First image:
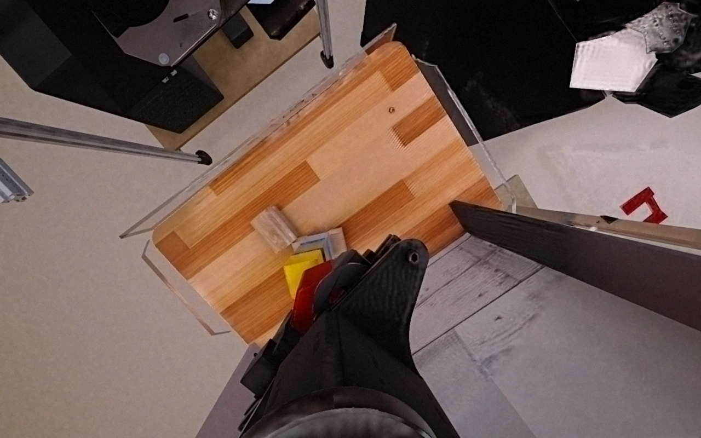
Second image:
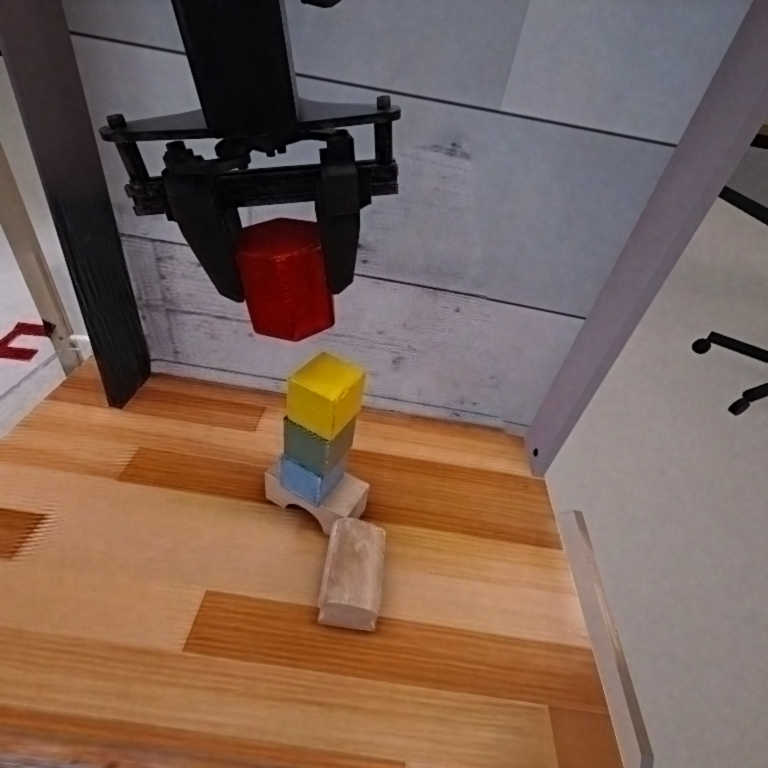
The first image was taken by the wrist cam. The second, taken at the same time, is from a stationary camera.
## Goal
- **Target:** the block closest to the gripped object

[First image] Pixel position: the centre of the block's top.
(304, 280)
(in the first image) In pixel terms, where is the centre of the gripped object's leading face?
(327, 288)
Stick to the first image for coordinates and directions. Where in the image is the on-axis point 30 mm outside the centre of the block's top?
(296, 298)
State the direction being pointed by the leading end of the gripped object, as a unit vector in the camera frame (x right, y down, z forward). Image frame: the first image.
[-0.13, -0.01, 0.99]
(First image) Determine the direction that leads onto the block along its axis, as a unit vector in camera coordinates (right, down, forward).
[-0.02, -0.16, 0.99]
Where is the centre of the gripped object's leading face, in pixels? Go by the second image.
(295, 317)
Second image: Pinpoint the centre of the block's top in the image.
(328, 373)
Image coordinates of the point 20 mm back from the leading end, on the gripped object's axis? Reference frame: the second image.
(288, 279)
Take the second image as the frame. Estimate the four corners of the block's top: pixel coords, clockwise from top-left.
(287, 377), (322, 349), (366, 370), (334, 401)
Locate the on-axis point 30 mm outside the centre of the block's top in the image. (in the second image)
(332, 323)
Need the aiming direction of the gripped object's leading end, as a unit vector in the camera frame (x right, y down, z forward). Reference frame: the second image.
[0.03, 0.74, 0.68]
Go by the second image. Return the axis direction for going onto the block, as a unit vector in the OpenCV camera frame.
[-0.15, 0.75, 0.64]
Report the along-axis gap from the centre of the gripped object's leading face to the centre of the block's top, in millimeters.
24
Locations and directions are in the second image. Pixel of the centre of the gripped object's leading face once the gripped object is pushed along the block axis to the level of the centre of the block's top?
(294, 356)
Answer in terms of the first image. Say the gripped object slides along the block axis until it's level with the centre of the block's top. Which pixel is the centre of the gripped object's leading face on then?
(330, 275)
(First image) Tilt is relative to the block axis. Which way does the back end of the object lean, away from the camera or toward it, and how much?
Toward the camera, 10 degrees.
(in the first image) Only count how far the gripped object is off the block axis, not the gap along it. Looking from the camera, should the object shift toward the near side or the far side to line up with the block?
Far side
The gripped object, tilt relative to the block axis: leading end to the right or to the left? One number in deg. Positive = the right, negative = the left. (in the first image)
-3
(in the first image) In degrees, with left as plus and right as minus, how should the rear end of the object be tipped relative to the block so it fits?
+3°
